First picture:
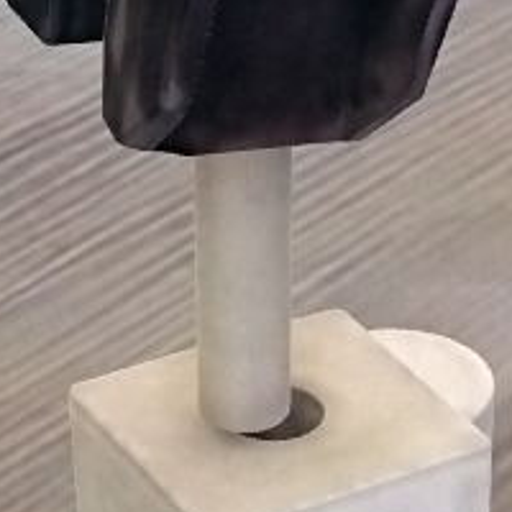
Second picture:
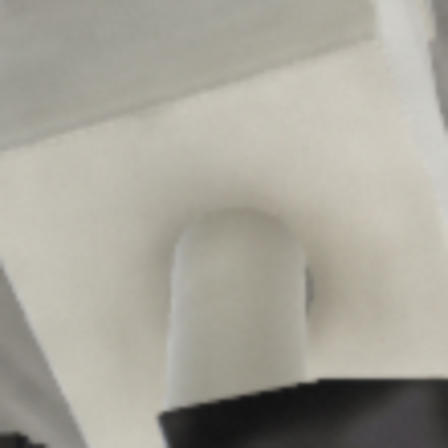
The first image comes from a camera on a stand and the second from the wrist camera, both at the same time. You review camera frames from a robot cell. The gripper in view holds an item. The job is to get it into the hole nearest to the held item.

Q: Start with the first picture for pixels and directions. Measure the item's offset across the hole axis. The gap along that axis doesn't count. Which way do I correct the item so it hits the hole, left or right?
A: right
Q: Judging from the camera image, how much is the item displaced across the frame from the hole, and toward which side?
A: 2.8 mm toward the left
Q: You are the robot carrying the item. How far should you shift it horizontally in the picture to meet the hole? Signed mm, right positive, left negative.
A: +2.8 mm
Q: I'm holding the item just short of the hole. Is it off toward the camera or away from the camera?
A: It's off toward the camera.
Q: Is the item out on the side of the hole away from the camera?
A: No
